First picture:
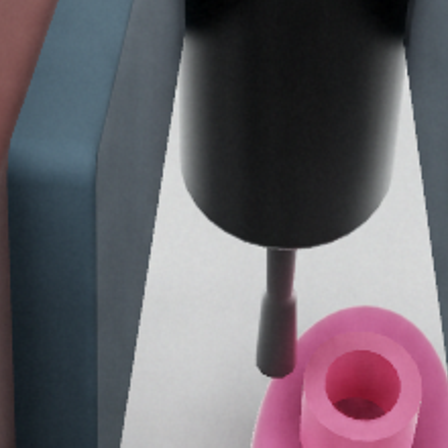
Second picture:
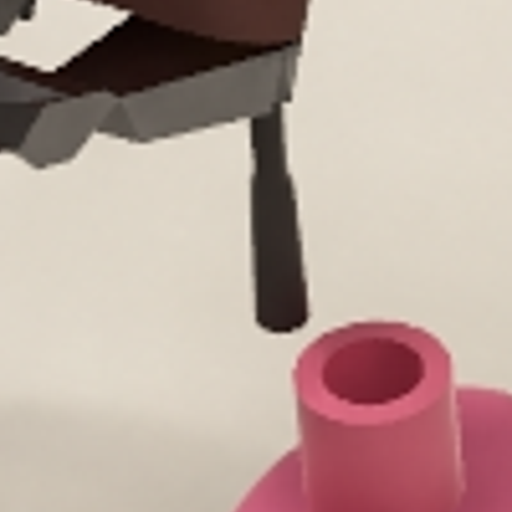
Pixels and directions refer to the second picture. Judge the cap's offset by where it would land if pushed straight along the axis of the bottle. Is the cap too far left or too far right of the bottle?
left
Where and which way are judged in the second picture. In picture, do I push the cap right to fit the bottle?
Yes
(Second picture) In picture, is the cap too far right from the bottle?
No
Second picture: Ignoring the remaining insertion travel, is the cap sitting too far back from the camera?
Yes.
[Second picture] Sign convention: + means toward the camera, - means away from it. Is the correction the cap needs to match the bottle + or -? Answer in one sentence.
The correction is +.
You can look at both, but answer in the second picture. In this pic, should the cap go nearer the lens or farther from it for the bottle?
Nearer
